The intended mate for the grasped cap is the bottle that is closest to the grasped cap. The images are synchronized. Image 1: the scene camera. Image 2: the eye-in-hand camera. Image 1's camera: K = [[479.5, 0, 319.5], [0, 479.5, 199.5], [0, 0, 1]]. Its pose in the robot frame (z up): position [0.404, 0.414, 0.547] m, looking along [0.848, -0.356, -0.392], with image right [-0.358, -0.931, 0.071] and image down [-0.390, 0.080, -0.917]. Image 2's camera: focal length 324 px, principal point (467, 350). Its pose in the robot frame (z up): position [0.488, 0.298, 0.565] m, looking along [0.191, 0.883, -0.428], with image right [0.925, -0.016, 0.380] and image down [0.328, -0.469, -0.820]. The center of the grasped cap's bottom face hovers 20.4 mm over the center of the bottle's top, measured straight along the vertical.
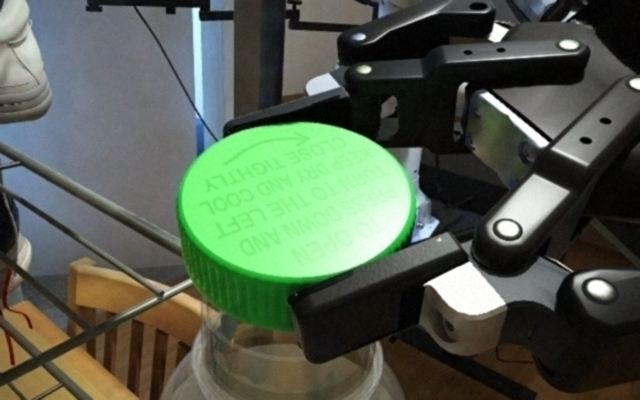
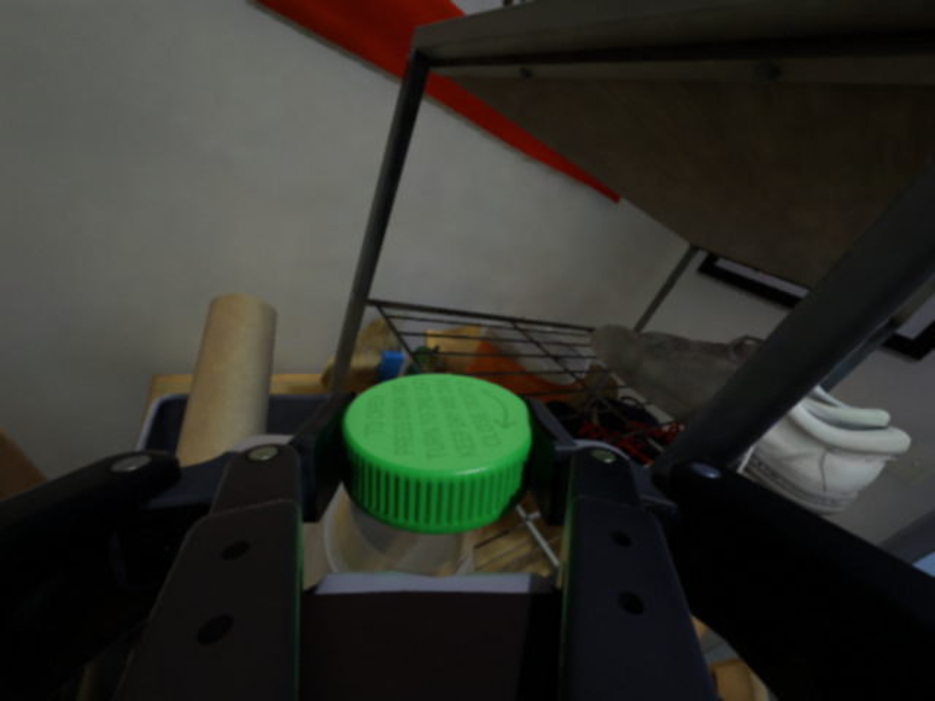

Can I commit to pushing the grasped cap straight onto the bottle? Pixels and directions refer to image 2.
No. Swing the grasped cap's back end 20° to the right and 3° nearer to the camera, pivoting on its leading end. Then slide it straight on.
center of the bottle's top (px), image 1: (291, 299)
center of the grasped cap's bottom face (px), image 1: (297, 234)
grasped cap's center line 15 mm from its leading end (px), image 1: (297, 192)
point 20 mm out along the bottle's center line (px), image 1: (295, 236)
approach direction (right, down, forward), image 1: [-0.07, 0.92, 0.39]
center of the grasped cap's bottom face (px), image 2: (439, 455)
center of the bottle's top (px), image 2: (419, 494)
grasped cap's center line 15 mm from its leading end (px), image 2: (441, 415)
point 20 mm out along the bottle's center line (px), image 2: (438, 455)
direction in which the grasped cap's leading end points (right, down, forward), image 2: [-0.07, 0.94, 0.33]
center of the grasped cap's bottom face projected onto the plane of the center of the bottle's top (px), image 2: (419, 495)
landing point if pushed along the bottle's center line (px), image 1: (293, 298)

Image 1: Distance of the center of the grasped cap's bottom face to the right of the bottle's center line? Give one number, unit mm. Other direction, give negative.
0
